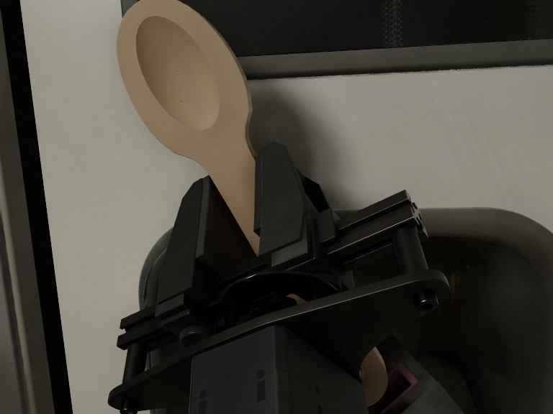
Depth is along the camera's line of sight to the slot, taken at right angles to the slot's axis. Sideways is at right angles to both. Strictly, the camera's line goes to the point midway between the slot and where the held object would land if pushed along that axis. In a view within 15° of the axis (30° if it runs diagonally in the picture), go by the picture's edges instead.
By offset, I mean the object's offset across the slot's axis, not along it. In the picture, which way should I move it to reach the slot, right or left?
right
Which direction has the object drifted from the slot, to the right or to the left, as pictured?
It has drifted to the left.
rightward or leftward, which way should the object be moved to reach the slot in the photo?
rightward
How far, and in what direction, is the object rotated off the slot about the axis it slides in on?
16 degrees clockwise
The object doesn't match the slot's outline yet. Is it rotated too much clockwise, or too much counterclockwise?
It's rotated too much clockwise.
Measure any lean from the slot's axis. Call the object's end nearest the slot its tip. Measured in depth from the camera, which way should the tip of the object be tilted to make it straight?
Away from the camera
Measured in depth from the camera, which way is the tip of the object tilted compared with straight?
Toward the camera
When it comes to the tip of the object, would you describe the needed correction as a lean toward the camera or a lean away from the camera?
Away
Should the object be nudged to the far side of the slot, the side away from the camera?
Yes
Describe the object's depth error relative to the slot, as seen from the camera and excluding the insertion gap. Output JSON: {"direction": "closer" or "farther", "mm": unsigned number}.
{"direction": "closer", "mm": 3}
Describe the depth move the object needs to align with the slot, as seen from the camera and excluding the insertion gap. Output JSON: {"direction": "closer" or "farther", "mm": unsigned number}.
{"direction": "farther", "mm": 3}
